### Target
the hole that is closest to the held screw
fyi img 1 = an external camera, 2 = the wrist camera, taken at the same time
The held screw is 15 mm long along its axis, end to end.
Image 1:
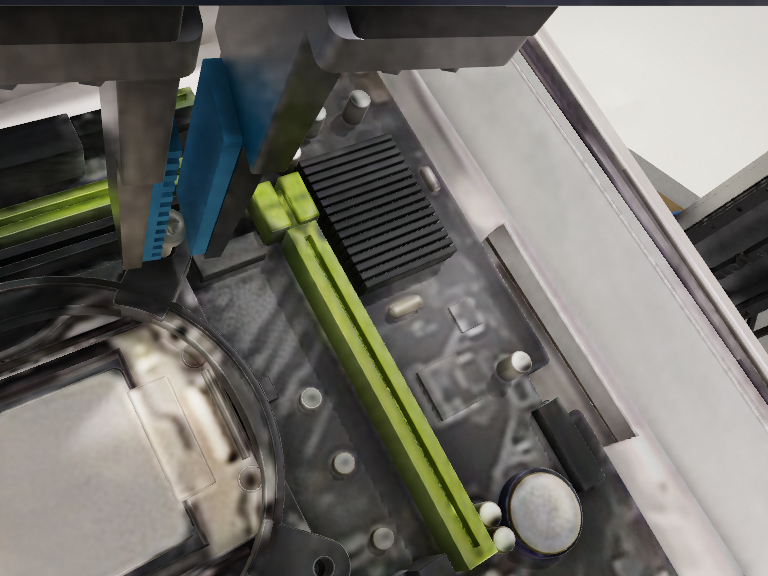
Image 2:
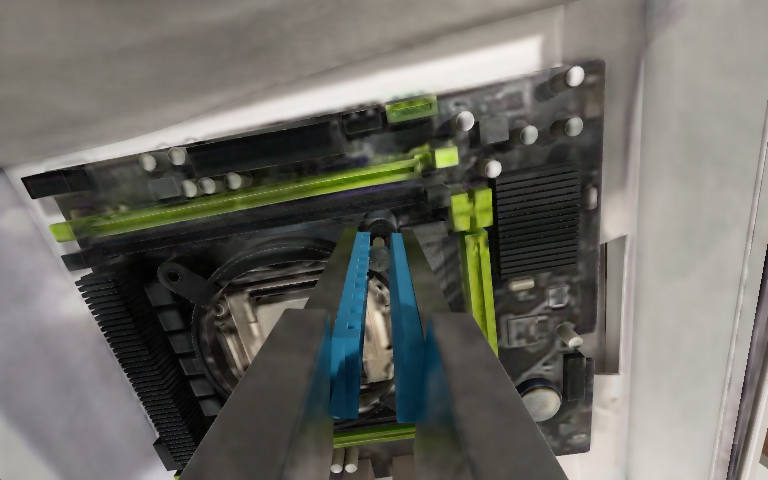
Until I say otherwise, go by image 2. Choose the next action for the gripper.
Swing the held screw's tail end 4° closer to the camera, pivoting on its leading end. Move the held screw 0.10 cm right and 0.06 cm closer to the camera. Then push it straight in.
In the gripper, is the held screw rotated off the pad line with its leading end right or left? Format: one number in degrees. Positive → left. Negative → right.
0
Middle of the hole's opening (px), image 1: (165, 249)
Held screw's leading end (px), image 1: (162, 249)
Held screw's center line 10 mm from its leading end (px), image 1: (165, 233)
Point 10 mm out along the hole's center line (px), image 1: (168, 229)
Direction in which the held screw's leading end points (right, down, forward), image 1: [-0.34, 0.31, 0.89]
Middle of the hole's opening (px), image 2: (381, 239)
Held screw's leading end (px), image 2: (378, 242)
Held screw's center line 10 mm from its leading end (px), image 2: (378, 253)
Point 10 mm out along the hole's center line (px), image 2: (381, 249)
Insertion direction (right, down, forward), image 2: [0.00, -0.30, 0.95]
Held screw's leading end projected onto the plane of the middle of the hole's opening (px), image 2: (378, 241)
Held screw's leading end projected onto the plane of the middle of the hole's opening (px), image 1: (162, 251)
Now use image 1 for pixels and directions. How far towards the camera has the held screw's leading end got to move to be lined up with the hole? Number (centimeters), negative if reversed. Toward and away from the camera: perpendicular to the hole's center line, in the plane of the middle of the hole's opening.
-0.08
